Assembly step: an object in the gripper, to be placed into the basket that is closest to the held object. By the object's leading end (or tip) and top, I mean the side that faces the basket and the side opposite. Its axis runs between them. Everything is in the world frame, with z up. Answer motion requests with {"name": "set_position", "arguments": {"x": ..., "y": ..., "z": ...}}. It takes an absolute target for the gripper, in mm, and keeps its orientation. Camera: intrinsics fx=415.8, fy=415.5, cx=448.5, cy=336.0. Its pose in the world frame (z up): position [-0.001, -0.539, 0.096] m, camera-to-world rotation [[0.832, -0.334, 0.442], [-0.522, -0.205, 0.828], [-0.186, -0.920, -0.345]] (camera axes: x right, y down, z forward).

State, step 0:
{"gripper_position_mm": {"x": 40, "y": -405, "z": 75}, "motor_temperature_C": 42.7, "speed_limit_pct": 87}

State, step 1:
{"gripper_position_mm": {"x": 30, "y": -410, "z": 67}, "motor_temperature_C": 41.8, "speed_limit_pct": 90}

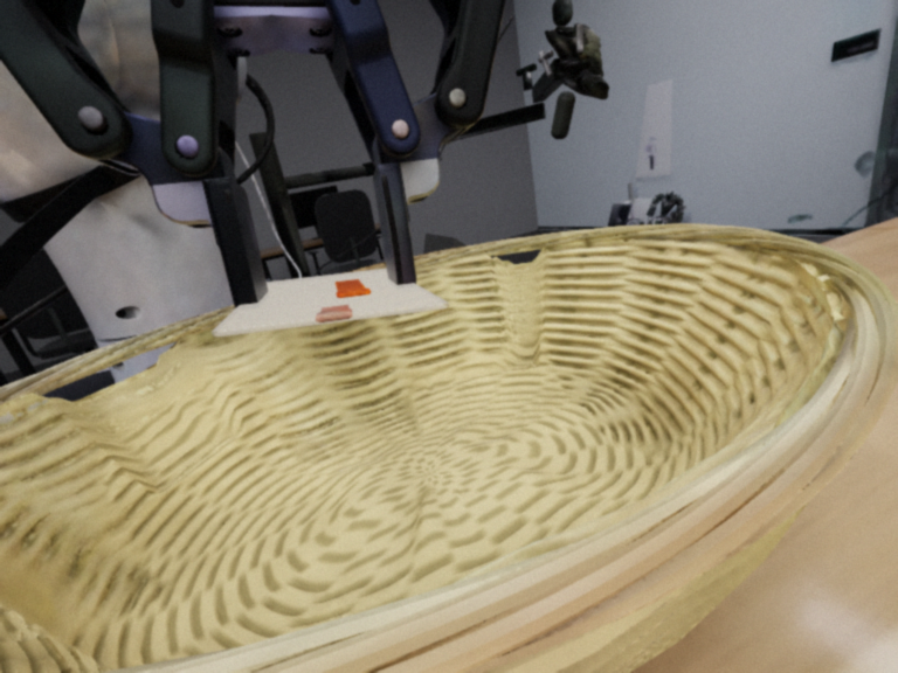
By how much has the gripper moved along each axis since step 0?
{"x": -10, "y": -5, "z": -8}
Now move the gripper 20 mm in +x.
{"name": "set_position", "arguments": {"x": 50, "y": -410, "z": 67}}
